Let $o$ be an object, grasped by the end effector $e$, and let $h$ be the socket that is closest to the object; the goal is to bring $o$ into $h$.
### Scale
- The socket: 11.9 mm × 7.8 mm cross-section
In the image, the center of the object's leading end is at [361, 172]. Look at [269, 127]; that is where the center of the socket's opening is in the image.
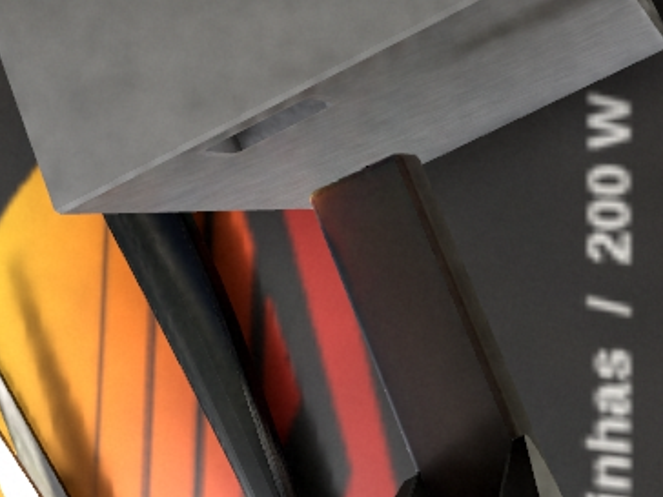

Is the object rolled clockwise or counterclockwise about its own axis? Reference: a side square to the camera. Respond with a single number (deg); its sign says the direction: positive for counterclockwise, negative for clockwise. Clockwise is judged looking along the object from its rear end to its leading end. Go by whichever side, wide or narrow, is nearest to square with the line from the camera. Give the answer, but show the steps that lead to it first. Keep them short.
Across its leading end, its midline runs from [316, 193] to [408, 150]
Square to the camera, that would run from [312, 192] to [411, 152]
So it's rolled about 18° counterclockwise
Answer: +18
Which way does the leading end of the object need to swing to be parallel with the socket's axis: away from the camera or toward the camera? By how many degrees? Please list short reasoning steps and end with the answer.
If it were straight, the object would be seen about 81° from end-on
It's seen about 82° from end-on
Its rear end leans 82 - 81 = 1° away from the camera, so its leading end points toward the camera
Answer: Away, 1°
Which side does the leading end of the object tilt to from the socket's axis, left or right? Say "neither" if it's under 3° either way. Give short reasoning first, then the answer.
Leading end at [361, 172]
20 mm back along its center line: [444, 375]
If it were straight, that would be at [448, 374]
The difference has a component of 3.7 px left
At about 11.04 px/mm, that's 3.7 / 11.04 = 0.3 mm
Its rear end leans asin(0.3 / 20) = 1° that way, so its leading end points right
Answer: neither
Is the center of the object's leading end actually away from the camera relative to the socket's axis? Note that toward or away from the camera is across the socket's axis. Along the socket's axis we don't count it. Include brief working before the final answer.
Leading end at [361, 172], socket at [269, 127]
Gap along the axis ≈ 8.1 mm
Pushed straight in, it lands at [329, 95]
Its miss has a component of 6.3 px toward the camera
Scale that way ≈ 2.22 px/mm
Offset = 6.3 / 2.22 = 2.8 mm
Answer: No
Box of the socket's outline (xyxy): [202, 97, 334, 153]
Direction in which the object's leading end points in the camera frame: [-0.37, -0.90, 0.25]
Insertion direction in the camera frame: [-0.38, -0.89, 0.26]
